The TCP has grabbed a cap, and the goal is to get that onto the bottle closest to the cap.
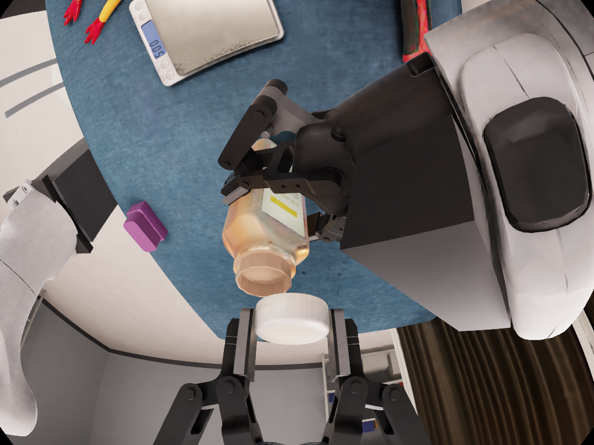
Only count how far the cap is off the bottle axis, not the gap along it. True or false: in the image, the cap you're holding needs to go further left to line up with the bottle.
True
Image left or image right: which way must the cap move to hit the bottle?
Image left
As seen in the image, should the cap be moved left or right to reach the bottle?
Left
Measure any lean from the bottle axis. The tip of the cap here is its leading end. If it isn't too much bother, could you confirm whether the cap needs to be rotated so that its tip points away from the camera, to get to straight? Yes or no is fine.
Yes
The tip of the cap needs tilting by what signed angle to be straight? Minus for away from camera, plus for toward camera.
-2°
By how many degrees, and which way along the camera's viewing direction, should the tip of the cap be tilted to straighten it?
2° away from the camera
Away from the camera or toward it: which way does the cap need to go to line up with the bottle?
away
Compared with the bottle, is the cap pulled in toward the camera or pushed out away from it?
Pulled in
